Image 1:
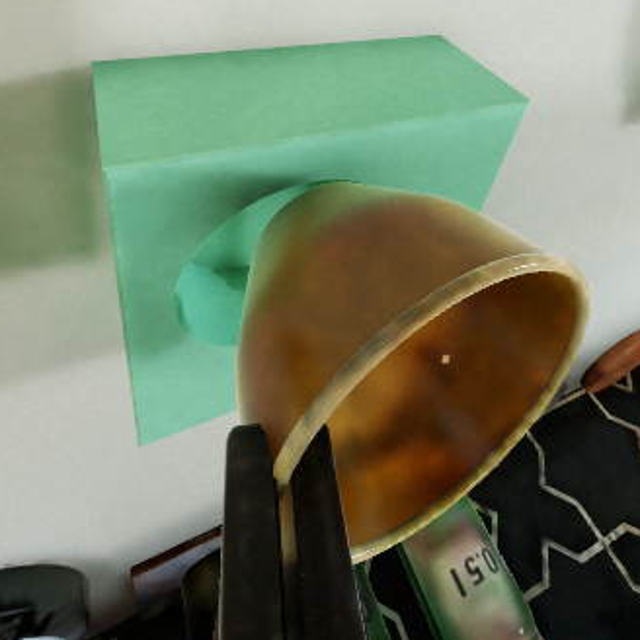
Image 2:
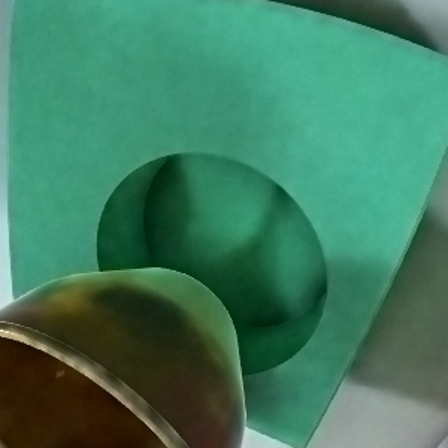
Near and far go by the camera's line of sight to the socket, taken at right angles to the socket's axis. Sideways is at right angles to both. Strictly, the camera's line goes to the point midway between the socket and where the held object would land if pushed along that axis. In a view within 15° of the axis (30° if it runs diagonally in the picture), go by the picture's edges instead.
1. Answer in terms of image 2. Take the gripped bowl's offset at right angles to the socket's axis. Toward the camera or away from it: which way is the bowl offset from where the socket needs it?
Away
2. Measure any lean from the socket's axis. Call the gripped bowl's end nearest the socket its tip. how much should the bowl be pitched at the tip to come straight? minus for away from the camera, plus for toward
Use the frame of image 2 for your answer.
-9°
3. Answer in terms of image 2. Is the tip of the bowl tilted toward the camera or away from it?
toward
